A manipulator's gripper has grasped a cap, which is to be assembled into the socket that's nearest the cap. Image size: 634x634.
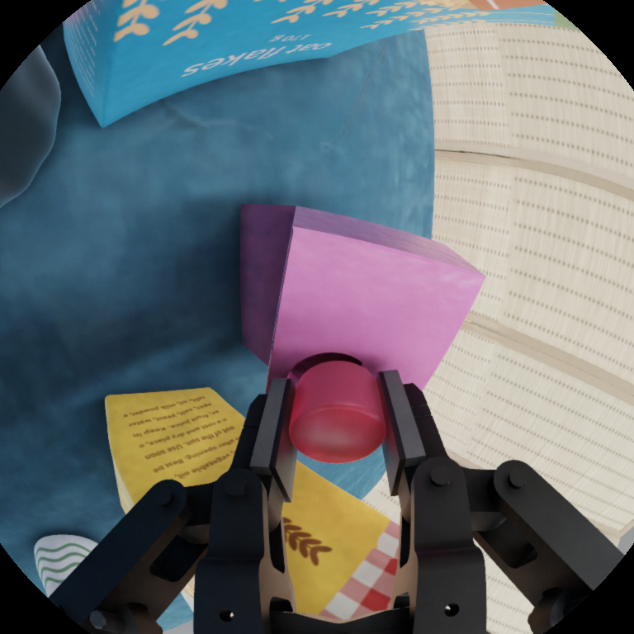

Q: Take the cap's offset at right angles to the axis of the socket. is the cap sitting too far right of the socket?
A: yes

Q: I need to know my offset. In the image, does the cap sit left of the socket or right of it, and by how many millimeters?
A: Right of it, 2.8 mm

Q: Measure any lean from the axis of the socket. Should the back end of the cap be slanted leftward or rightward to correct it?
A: It should be slanted rightward.

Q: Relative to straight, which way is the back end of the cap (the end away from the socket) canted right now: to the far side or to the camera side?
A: Camera side

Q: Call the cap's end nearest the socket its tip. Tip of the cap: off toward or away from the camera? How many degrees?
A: Away, 9.2°
